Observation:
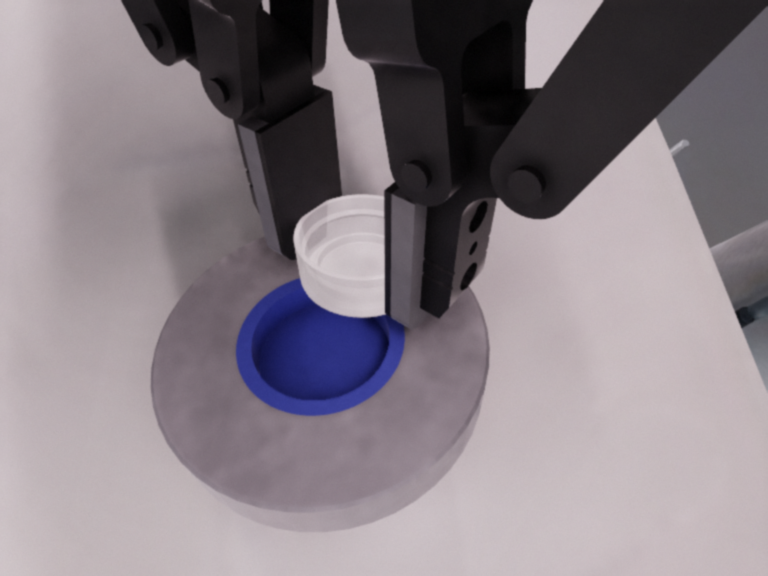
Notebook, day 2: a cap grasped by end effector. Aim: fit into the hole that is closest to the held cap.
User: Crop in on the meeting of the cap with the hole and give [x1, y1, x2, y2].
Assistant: [190, 170, 520, 500]
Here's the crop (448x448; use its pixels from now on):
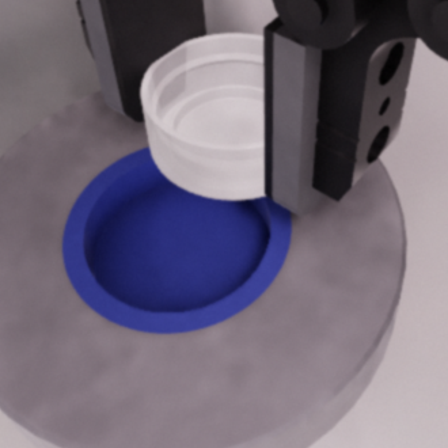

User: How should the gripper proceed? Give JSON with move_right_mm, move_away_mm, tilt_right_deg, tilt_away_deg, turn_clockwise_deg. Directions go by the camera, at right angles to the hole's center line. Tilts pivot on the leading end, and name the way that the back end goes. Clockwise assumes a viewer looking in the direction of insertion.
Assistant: {"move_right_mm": -12.8, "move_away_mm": -15.8, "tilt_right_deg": -5, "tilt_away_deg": -6, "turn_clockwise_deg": 0}
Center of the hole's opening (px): (177,227)
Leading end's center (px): (234,140)
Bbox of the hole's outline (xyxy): [83, 155, 270, 312]
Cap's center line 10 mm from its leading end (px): (234,99)
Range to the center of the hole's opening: 12.7 cm
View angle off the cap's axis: 47°
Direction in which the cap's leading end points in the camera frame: [-0.02, 0.72, 0.70]
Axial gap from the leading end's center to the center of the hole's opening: 2.0 mm
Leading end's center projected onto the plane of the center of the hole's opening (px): (235,147)
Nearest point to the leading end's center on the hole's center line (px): (175,221)
